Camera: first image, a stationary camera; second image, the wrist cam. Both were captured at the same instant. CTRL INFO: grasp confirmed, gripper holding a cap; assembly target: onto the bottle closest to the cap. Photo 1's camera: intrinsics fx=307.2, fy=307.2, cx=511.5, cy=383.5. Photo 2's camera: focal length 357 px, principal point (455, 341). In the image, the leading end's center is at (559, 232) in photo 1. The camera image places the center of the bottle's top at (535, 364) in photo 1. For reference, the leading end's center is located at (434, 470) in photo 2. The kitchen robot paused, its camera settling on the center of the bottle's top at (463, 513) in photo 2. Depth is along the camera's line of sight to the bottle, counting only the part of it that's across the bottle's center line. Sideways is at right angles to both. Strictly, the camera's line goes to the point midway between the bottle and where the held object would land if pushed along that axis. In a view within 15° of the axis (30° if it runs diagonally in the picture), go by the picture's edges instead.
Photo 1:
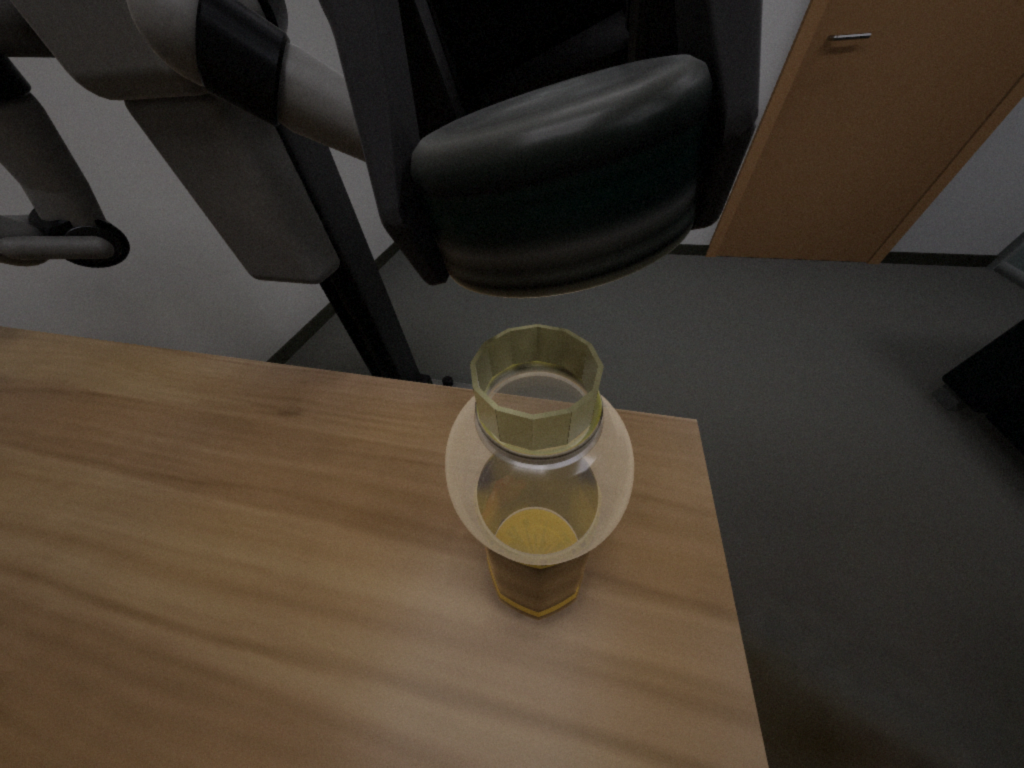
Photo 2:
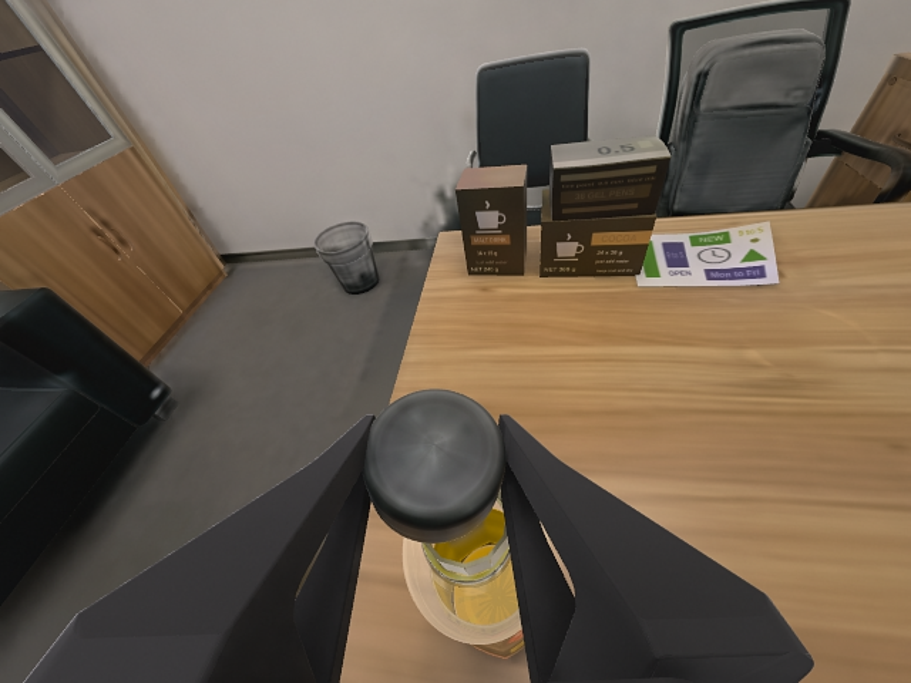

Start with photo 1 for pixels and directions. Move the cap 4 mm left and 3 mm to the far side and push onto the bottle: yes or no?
No. Tilt the cap's top 10.4° right, pivoting on its leading end. Then make that move, and slide it straight on.
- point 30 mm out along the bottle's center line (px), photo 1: (535, 256)
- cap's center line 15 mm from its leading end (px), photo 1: (545, 126)
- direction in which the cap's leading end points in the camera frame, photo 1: [0.24, 0.67, 0.70]
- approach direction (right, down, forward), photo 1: [0.06, 0.67, 0.74]
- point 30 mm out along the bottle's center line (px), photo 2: (451, 484)
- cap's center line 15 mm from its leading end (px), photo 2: (434, 449)
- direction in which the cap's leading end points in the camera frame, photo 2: [-0.03, 0.67, 0.74]
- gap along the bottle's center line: 35 mm
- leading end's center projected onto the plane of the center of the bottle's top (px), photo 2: (452, 507)
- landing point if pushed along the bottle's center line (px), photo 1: (551, 372)

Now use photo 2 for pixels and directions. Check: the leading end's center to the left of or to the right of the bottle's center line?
left

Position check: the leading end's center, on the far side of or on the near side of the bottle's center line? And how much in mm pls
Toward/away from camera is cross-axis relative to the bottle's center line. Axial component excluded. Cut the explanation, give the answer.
far side, 4 mm

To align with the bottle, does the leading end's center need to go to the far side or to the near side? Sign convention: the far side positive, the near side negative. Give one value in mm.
-4

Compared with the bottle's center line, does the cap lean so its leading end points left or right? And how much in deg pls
left, 9.3°

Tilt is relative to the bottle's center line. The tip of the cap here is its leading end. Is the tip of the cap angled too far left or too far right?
Too far left
